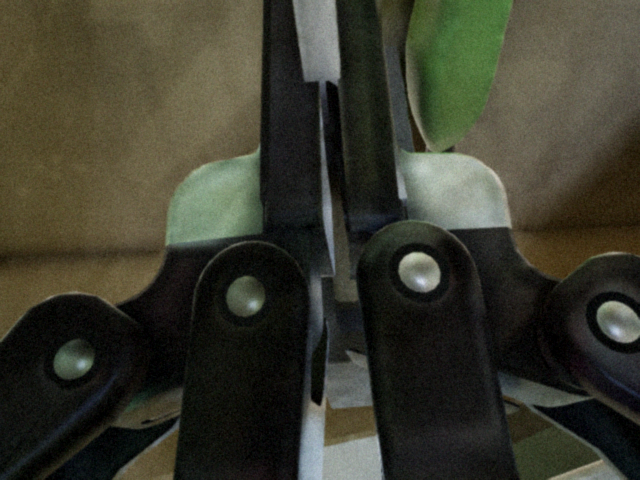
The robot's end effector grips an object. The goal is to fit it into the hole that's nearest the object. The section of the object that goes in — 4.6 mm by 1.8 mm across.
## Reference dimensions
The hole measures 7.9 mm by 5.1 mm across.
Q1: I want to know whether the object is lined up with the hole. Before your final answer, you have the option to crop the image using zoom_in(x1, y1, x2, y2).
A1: zoom_in(260, 220, 420, 380)
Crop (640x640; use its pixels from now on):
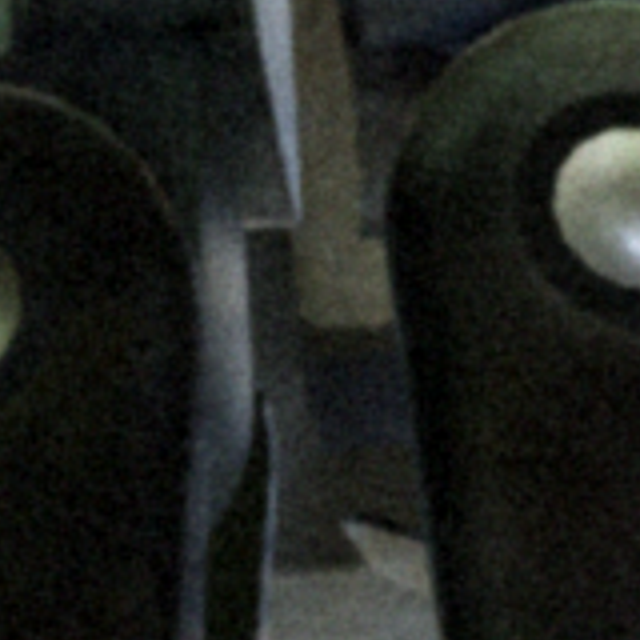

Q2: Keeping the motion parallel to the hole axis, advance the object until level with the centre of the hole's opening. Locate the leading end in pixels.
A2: [353, 338]

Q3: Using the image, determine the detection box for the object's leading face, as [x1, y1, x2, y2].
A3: [303, 304, 395, 327]

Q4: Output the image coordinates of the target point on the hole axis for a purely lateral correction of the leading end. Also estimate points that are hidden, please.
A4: [372, 377]

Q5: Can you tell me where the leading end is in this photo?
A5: [349, 316]

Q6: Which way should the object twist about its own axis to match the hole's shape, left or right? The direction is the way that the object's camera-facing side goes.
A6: Right

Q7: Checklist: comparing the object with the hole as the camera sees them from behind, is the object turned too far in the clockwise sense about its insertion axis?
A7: Yes

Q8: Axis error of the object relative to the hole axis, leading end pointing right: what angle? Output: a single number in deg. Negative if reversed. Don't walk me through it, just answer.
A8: -2

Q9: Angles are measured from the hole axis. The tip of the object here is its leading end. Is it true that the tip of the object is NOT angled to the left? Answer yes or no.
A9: no

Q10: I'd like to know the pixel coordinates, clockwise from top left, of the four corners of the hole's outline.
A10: [296, 359], [449, 345], [458, 439], [302, 453]

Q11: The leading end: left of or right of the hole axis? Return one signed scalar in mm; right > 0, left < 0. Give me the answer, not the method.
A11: -0.6

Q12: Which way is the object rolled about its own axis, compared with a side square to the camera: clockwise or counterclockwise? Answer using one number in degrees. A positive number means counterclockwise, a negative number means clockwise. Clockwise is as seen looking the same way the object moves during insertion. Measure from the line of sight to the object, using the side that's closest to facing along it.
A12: -6

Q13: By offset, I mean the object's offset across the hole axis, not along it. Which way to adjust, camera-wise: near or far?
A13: Near.

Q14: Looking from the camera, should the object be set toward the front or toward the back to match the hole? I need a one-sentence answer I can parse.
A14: It should be set toward the front.

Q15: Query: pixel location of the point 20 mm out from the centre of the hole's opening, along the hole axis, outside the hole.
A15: [347, 236]

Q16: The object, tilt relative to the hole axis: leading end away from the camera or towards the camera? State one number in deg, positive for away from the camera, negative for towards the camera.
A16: -7

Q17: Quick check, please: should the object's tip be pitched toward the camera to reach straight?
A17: No

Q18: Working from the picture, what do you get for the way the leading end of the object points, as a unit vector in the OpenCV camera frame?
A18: [0.09, 0.59, 0.80]

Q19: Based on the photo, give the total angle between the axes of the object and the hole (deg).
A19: 8 degrees
